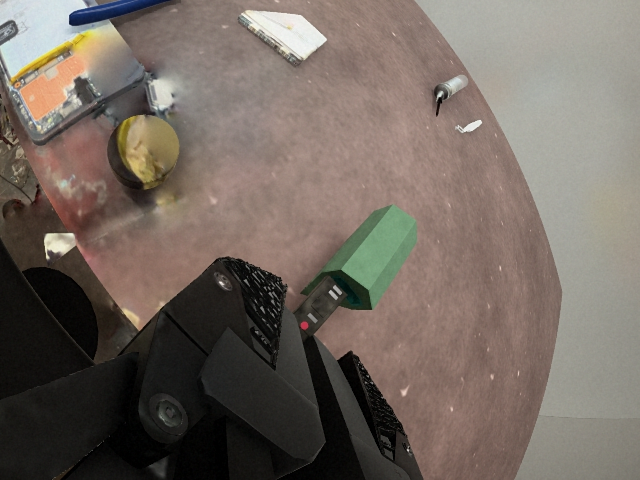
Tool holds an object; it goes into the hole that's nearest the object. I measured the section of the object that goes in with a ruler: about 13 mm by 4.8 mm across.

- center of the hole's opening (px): (346, 291)
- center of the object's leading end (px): (337, 285)
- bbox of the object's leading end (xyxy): [326, 275, 347, 295]
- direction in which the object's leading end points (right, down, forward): [0.64, -0.65, 0.41]
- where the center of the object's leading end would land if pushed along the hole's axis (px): (339, 282)
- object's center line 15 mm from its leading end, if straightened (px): (317, 309)
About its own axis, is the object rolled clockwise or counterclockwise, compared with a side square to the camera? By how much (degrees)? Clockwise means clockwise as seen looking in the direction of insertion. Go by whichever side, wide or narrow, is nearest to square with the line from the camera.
16.2° clockwise
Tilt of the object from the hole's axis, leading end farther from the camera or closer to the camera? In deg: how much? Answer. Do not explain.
7.4° closer
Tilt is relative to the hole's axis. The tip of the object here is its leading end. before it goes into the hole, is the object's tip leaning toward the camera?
yes
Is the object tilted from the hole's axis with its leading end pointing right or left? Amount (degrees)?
2.6° right
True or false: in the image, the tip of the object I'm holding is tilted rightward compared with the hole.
True
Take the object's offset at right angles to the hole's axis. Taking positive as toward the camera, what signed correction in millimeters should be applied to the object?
-1.9 mm
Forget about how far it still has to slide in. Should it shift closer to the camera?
No
